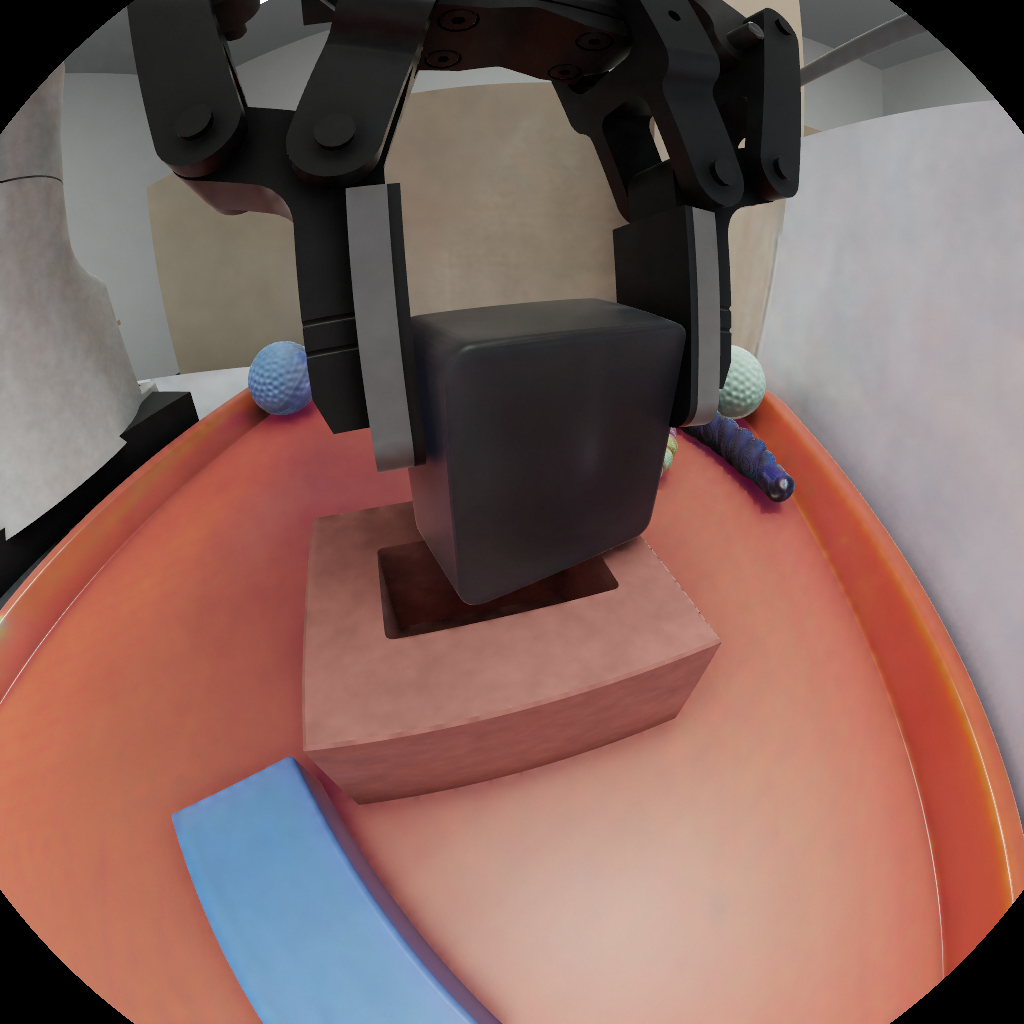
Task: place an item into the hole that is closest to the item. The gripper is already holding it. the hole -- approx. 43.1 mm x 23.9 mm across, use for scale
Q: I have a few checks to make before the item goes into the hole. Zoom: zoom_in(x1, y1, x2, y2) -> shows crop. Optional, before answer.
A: zoom_in(230, 190, 830, 790)
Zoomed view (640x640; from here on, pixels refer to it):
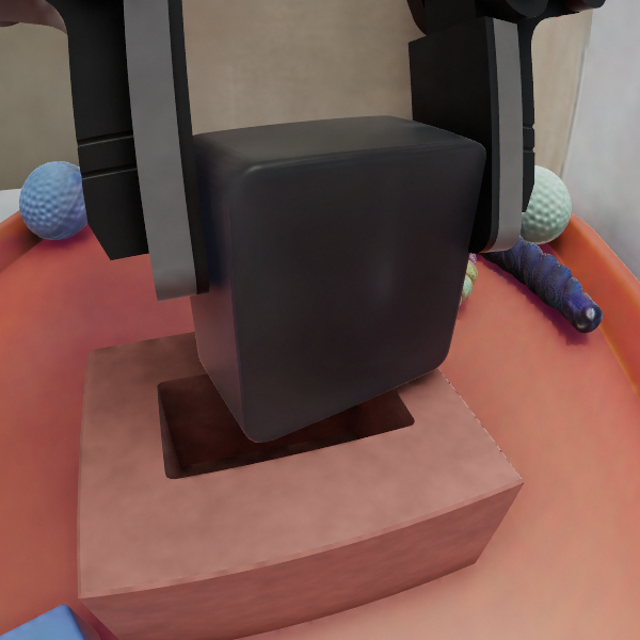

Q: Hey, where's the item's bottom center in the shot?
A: (326, 368)

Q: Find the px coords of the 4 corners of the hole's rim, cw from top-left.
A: (156, 383), (365, 344), (417, 424), (166, 481)

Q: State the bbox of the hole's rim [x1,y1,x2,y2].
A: [156, 344, 417, 481]

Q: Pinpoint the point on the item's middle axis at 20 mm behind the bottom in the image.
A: (332, 274)

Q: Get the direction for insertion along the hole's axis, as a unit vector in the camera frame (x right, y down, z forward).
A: [0.00, 0.80, 0.60]

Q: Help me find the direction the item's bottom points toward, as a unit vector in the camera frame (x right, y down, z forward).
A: [-0.02, 0.79, 0.61]

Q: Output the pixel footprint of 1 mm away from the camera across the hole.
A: 3.9

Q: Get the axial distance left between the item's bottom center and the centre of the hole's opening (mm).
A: 2.5

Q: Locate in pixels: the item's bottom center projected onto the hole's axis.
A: (279, 394)

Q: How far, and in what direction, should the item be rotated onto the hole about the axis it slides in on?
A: 13.5 degrees clockwise

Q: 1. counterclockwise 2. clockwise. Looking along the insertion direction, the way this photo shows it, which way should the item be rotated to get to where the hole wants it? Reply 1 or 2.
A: 2

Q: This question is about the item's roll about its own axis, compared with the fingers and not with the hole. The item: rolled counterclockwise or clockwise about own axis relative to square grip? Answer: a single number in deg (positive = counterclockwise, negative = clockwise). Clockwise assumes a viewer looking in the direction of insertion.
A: 11.1

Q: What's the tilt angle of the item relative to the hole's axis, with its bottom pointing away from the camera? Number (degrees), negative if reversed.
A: 0.5

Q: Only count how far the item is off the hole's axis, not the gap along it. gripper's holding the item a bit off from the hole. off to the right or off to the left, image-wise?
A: to the right

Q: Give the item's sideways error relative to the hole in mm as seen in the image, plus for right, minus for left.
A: +8.3 mm

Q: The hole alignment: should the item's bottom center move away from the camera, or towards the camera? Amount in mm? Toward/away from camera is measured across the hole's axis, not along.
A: 7.1 mm towards

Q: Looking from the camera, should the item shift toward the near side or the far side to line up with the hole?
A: Near side

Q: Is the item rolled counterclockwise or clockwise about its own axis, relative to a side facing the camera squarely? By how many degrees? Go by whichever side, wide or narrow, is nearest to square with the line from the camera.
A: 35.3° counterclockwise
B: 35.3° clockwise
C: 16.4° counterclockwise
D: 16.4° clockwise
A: A

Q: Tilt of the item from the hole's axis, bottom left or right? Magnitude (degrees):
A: 1.1° left
